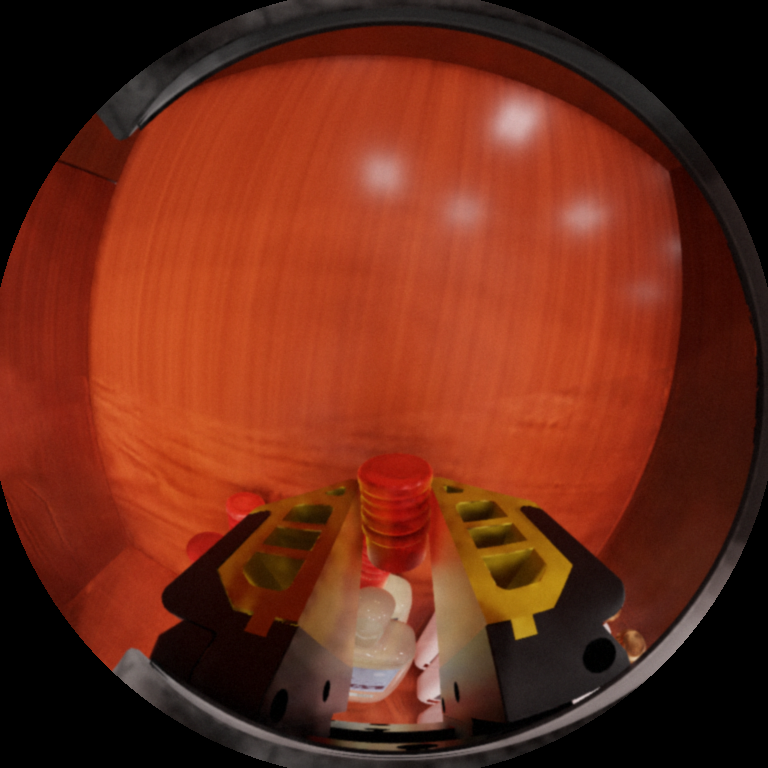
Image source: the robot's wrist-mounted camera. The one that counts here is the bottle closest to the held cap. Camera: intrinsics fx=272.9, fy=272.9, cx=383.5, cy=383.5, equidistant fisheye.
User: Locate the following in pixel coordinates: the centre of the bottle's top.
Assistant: (374, 602)
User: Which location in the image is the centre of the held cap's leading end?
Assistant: (396, 553)
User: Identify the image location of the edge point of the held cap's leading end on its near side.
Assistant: (391, 574)
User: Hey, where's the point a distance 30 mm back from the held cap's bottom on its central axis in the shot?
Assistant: (395, 486)
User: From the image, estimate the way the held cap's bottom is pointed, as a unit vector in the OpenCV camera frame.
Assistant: [0.04, 0.98, 0.18]
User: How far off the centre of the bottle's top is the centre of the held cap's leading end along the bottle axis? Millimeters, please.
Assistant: 31.9 mm
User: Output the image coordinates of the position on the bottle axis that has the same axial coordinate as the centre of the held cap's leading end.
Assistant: (387, 557)
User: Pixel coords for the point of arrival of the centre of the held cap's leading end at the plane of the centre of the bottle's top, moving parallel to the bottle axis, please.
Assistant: (382, 598)
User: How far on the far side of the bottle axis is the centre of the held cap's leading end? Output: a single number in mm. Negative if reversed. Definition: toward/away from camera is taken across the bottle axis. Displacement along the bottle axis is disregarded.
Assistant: 3.2
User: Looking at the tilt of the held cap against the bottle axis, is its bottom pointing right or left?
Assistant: Right
